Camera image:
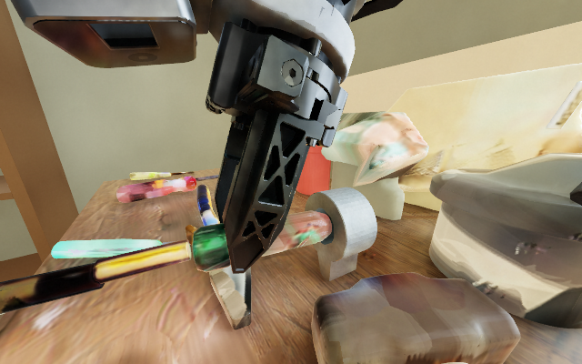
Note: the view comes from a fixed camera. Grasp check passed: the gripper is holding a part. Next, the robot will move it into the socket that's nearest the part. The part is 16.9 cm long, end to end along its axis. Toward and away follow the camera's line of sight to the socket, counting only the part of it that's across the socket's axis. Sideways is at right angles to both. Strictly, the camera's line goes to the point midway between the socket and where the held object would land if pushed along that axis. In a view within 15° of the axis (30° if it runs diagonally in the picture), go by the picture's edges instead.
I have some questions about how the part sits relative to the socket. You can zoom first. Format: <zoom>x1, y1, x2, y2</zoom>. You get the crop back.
<zoom>260, 150, 390, 280</zoom>
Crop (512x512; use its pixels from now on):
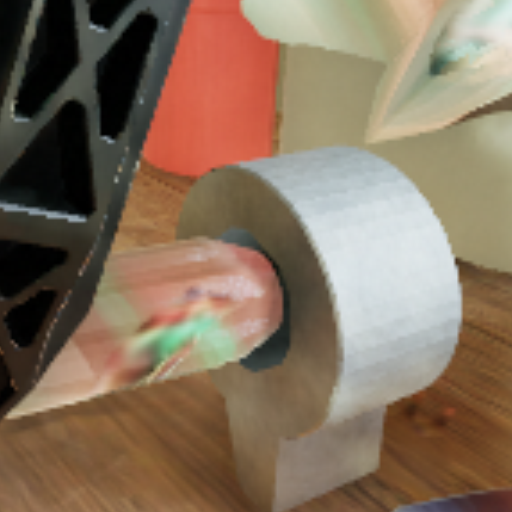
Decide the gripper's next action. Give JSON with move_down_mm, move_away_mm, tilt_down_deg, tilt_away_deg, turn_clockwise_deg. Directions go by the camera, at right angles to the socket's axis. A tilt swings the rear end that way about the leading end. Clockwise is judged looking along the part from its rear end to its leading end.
{"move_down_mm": 0.6, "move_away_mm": 6.9, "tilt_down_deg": 2, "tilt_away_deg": -2, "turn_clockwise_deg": 0}
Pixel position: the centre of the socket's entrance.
[243, 299]
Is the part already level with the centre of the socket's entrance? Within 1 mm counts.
Yes
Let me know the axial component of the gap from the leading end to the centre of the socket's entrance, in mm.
0.6
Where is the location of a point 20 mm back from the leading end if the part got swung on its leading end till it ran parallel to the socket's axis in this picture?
[163, 317]
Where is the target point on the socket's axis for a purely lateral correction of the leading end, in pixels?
[240, 300]
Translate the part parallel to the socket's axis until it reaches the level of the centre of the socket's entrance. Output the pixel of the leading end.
[262, 290]
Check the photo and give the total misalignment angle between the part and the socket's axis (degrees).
3
